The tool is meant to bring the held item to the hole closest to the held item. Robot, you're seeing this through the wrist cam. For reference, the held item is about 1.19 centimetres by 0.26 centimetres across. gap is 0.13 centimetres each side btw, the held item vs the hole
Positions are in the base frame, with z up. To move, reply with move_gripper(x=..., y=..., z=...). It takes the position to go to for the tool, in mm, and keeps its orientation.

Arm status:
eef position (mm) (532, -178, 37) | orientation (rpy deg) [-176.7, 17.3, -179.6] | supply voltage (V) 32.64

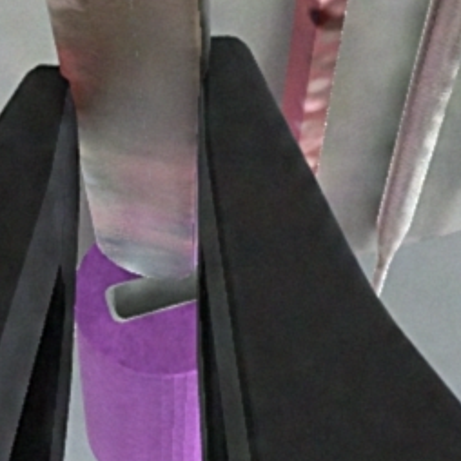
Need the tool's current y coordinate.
-178 mm

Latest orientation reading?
[-176.7, 17.3, -179.6]
